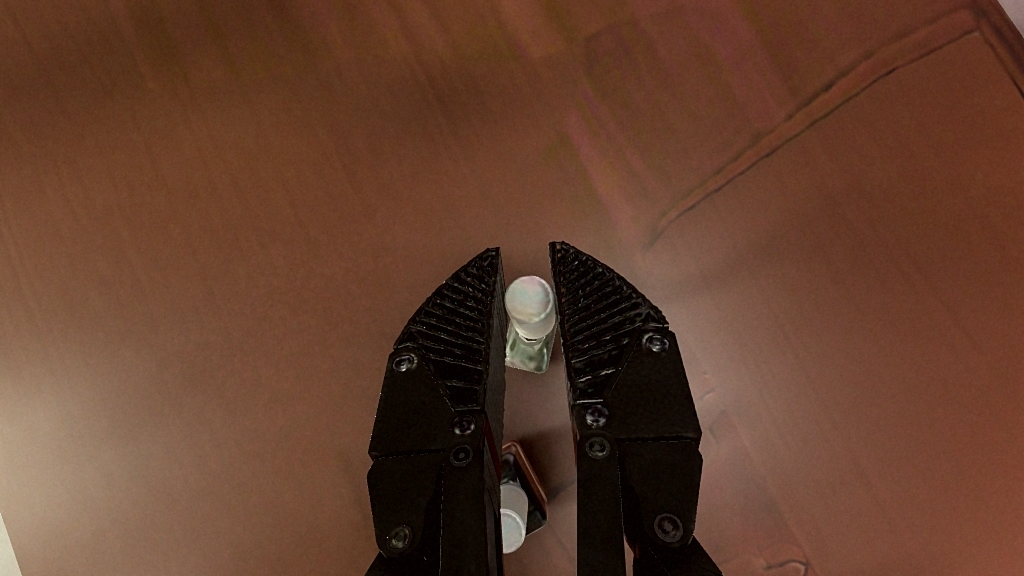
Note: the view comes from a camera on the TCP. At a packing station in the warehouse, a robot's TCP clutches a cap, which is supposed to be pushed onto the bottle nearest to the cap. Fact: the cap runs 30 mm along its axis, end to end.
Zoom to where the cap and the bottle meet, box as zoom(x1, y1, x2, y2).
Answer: zoom(490, 280, 590, 380)
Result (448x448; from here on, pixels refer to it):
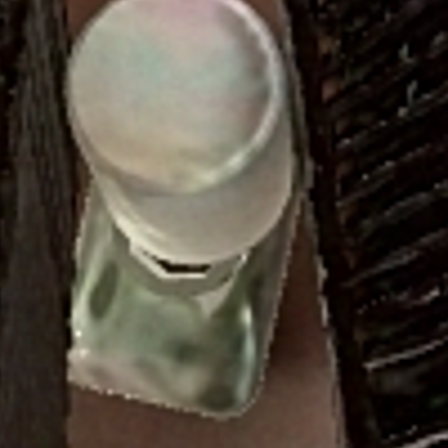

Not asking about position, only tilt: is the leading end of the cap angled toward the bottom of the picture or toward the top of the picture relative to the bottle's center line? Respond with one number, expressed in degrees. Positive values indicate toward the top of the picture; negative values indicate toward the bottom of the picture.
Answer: -10

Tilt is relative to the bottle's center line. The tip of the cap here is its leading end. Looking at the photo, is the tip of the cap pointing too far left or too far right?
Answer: It's pointing too far right.

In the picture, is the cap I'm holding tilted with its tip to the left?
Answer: No

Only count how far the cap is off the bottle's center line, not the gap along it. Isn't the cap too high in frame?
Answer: Yes

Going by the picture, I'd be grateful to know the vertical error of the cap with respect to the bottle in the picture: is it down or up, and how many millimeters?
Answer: Up, 4.9 mm
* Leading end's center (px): (196, 169)
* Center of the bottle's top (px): (179, 228)
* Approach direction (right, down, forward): [0.06, 0.10, 0.99]
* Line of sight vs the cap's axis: 12°
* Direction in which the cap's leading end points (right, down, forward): [0.10, 0.27, 0.96]
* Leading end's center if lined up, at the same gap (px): (178, 227)
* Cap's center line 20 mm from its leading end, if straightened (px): (192, 160)
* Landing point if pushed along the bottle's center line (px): (196, 171)
